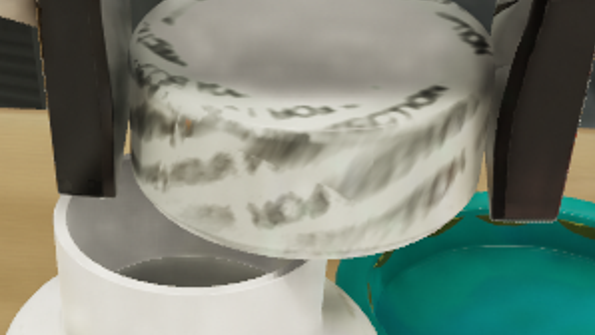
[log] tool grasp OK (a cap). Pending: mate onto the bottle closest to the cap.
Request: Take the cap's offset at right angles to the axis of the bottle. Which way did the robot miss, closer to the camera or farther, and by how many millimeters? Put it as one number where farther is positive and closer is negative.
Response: +5.5 mm
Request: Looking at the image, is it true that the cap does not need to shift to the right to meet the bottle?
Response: Yes
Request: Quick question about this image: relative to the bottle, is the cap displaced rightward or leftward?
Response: It's displaced rightward.
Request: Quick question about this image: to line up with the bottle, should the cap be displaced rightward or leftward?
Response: It should be displaced leftward.
